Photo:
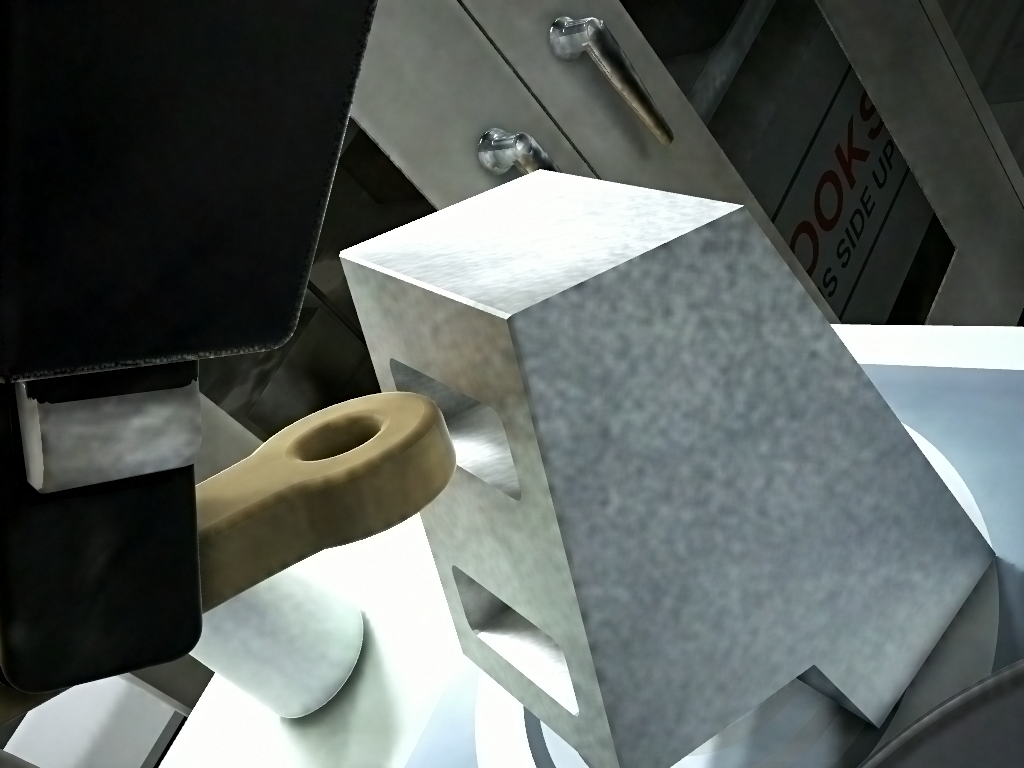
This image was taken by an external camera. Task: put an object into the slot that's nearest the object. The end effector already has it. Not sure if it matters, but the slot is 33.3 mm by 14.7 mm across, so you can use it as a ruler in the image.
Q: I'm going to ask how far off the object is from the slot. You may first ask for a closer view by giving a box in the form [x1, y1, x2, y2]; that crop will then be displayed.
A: [170, 120, 680, 630]
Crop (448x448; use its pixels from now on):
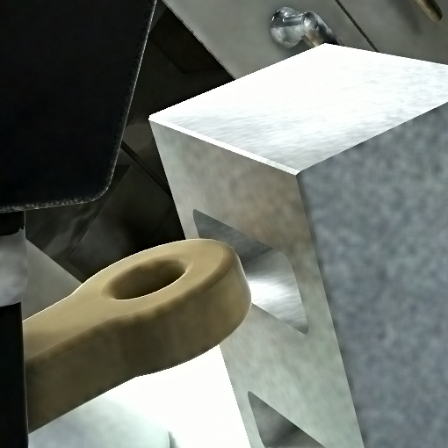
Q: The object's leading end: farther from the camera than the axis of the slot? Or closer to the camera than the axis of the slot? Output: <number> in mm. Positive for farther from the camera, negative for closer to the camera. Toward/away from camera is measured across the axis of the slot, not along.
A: -2.7
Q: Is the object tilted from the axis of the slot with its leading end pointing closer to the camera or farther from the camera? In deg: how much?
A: 0°
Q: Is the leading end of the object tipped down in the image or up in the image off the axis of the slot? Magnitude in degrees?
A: Up, 1°
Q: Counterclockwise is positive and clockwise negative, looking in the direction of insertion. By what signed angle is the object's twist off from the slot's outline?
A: +5°
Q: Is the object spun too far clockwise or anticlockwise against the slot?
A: anticlockwise
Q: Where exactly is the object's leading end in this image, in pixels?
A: (234, 264)
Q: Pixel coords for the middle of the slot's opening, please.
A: (247, 268)
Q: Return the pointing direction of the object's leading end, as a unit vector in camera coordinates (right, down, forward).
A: [0.80, -0.43, 0.42]
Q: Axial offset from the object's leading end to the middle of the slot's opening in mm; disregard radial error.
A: 2.7 mm
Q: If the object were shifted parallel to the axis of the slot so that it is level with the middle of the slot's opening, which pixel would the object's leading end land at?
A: (248, 257)
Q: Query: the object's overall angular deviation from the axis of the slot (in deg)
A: 1°
